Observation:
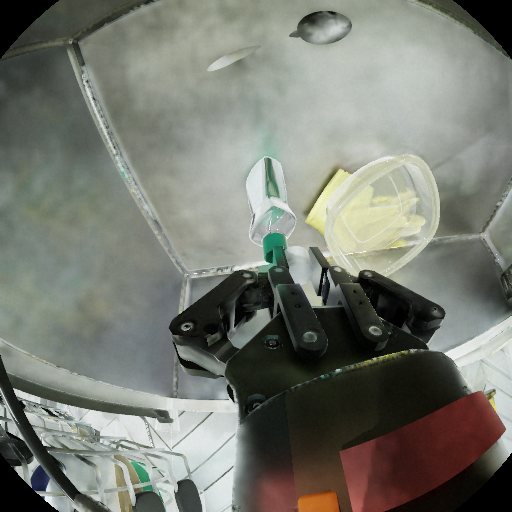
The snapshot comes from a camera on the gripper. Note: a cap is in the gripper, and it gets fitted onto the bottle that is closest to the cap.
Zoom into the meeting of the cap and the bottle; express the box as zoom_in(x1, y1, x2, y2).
zoom_in(240, 220, 340, 320)
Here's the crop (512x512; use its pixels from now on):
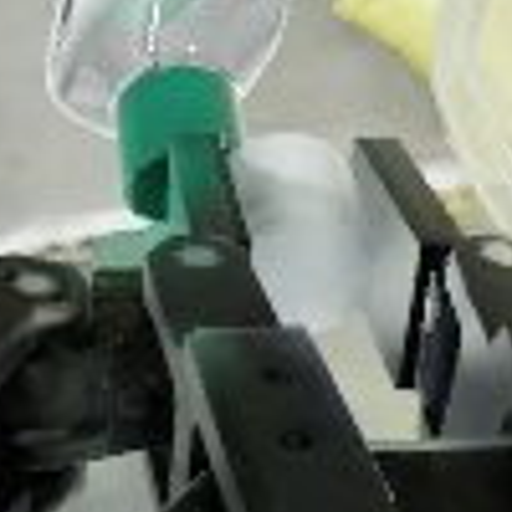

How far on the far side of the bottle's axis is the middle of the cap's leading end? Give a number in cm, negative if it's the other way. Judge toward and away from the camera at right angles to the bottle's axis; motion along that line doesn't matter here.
-0.06

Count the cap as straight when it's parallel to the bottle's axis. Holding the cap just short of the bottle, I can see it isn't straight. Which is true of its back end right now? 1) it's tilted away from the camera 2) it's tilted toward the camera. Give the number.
2

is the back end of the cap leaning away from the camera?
no

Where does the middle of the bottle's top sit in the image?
[188, 188]

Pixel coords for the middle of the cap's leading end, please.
[278, 195]

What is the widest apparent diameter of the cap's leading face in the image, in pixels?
153 px

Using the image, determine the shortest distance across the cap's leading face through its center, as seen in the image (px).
116 px

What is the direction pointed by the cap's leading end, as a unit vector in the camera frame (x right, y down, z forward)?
[-0.03, -0.63, 0.78]

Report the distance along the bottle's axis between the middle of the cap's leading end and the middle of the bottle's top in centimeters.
0.49 cm

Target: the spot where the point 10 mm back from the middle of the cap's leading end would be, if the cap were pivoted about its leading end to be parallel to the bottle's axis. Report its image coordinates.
[290, 250]

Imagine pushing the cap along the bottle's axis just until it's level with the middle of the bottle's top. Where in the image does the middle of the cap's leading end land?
[273, 170]
